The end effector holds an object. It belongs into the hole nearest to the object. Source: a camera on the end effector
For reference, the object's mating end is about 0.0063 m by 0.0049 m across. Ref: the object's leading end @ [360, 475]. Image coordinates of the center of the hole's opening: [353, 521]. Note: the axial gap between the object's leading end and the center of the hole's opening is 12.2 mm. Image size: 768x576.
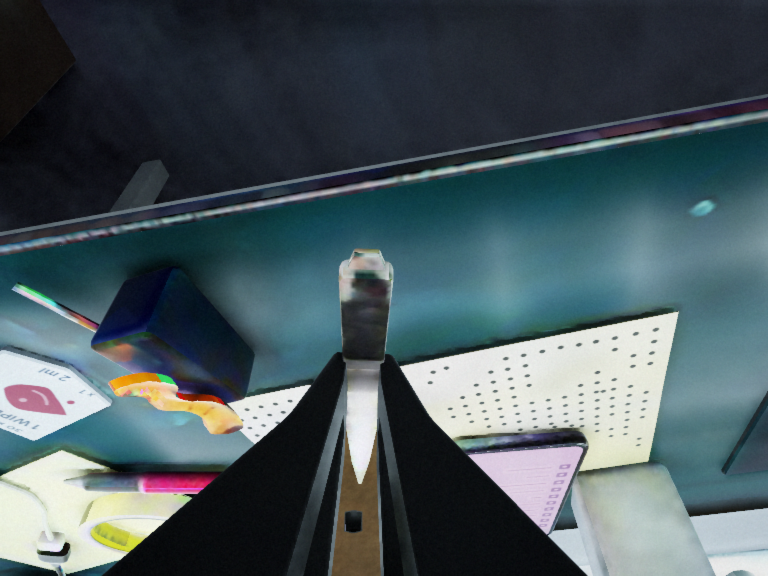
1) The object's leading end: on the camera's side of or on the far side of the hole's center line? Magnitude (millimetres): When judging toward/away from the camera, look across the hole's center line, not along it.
far side, 13.7 mm
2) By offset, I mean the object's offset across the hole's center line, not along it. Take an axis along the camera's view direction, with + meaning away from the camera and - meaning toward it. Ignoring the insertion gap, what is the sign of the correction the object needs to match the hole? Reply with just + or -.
-
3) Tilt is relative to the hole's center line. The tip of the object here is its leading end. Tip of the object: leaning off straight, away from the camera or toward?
Away
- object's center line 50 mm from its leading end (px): [361, 434]
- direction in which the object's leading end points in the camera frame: [-0.05, 0.59, 0.81]
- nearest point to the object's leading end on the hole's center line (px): [353, 510]
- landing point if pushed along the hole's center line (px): [359, 487]
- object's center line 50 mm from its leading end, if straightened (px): [363, 411]
